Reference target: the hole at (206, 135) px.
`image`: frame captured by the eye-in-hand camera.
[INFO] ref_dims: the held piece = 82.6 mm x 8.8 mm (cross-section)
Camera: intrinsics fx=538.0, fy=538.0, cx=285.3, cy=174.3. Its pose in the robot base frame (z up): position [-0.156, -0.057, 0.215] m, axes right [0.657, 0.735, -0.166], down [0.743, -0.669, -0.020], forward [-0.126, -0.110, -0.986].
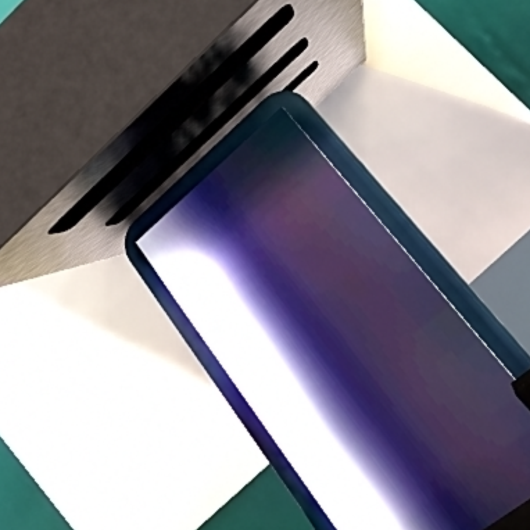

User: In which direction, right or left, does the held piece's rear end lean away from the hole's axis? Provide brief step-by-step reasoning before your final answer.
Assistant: Leading end at [200, 162]
50 mm back along its center line: [290, 278]
If it were straight, that would be at [296, 273]
The difference has a component of 7.0 px left
At about 3.09 px/mm, that's 7.0 / 3.09 = 2.3 mm
Its rear end leans asin(2.3 / 50) = 3° that way, so its leading end points right
Answer: Left
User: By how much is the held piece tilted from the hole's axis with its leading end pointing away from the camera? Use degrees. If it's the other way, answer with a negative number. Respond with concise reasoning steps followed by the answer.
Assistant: If it were straight, the held piece would be seen about 76° from end-on
It's seen about 69° from end-on
Its rear end leans 76 - 69 = 7° closer to the camera, so its leading end points farther from the camera
Answer: 7
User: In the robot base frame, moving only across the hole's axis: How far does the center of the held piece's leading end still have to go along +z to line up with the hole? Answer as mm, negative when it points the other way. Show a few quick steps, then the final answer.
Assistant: Move right ≈ 7.2 mm, along [0.00, 0.98, -0.20]
Move farther from the camera ≈ -16.3 mm, along [0.00, -0.20, -0.98]
z: 7.2 × -0.2 + -16.3 × -0.98 = 14.5 mm
Answer: 14.5
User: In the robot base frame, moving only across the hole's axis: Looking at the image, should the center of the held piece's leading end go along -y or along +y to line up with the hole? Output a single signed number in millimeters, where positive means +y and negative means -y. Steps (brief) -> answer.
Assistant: Move right ≈ 7.2 mm, along [0.00, 0.98, -0.20]
Move farther from the camera ≈ -16.3 mm, along [0.00, -0.20, -0.98]
y: 7.2 × 0.98 + -16.3 × -0.2 = 10.3 mm
Answer: 10.3
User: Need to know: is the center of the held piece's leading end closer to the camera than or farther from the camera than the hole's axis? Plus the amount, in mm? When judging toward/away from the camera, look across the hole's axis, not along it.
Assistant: 16.3 mm farther
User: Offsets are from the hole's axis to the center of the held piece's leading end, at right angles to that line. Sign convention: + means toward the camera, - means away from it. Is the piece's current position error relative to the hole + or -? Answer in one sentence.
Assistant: The error is -.
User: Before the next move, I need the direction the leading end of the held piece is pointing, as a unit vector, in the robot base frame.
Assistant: [-0.99, 0.02, -0.12]
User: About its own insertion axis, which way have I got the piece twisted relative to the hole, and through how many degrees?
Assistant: Counterclockwise, through 4 degrees.
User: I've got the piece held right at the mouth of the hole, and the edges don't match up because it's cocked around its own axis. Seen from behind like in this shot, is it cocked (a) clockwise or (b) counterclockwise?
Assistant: b
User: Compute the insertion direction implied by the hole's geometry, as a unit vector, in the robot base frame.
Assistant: [-1.00, 0.00, 0.00]
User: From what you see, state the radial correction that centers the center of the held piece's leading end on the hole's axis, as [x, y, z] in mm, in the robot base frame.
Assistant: [0.0, 10.2, 14.6]
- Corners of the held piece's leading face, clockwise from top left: [121, 230], [274, 86], [281, 91], [134, 229]
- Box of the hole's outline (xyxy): [106, 38, 308, 226]
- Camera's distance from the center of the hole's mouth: 17.1 cm
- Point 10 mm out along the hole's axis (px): [226, 158]
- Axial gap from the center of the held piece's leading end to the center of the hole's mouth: 1.2 mm
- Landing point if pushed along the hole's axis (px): [198, 159]
